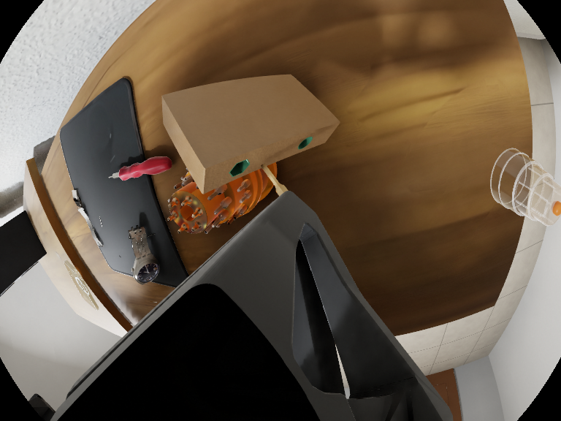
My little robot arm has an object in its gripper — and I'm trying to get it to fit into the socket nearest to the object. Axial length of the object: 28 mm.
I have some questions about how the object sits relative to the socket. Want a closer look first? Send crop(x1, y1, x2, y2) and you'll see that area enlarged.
crop(210, 130, 310, 230)
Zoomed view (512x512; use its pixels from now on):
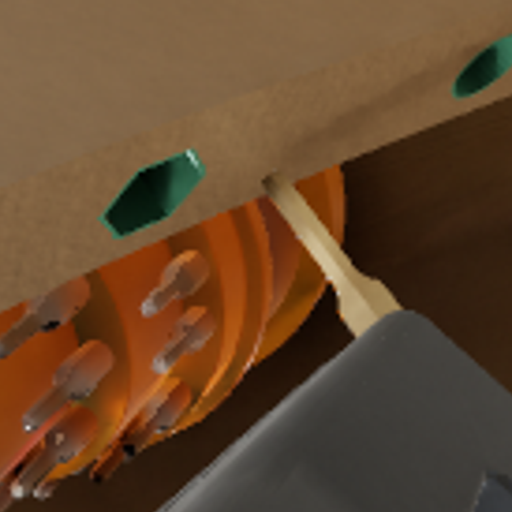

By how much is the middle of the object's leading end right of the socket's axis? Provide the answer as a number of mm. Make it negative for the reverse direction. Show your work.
Leading end at [267, 173], socket at [154, 195]
Gap along the axis ≈ 0.5 mm
Pushed straight in, it lands at [263, 167]
Its miss has a component of 103.9 px right
Scale that way ≈ 15.01 px/mm
Offset = 103.9 / 15.01 = 6.9 mm
Answer: 6.9

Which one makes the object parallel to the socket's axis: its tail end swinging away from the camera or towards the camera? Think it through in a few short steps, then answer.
Leading end at [267, 173]
10 mm back along its center line: [352, 287]
If it were straight, that would be at [351, 283]
The difference has a component of 6.3 px away from the camera
At about 3.88 px/mm, that's 6.3 / 3.88 = 1.6 mm
Its tail end leans asin(1.6 / 10) = 9° that way, so its leading end points towards the camera
Answer: Towards

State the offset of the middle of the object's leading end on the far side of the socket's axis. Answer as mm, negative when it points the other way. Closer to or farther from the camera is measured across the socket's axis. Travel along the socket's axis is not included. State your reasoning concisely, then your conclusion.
Leading end at [267, 173], socket at [154, 195]
Gap along the axis ≈ 0.5 mm
Pushed straight in, it lands at [263, 167]
Its miss has a component of 43.0 px away from the camera
Scale that way ≈ 5.97 px/mm
Offset = 43.0 / 5.97 = 7.2 mm
Answer: 7.2

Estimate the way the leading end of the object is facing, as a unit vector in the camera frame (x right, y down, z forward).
[-0.59, -0.81, 0.00]

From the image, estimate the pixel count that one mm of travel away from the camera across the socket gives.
6.6

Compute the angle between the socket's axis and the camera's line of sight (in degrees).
65°
